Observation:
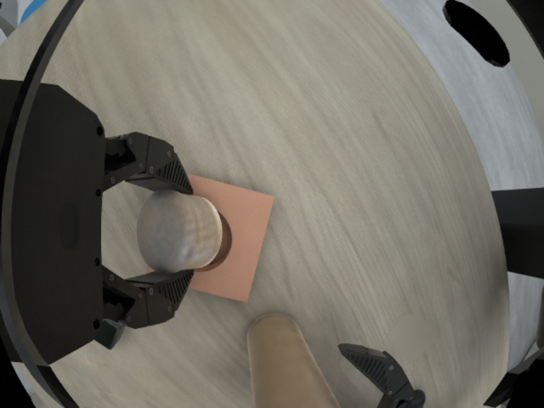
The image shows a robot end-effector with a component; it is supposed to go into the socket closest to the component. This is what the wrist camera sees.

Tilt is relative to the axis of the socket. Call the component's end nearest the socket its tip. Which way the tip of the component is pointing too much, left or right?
It points too much to the right.
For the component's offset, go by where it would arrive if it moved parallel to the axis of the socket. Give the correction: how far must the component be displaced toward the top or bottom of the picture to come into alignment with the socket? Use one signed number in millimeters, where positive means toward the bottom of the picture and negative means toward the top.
+8 mm
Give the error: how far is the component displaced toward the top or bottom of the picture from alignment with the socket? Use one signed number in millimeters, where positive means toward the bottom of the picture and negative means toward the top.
-8 mm
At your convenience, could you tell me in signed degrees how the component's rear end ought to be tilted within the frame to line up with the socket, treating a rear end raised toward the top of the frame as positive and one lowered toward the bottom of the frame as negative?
-5.3°
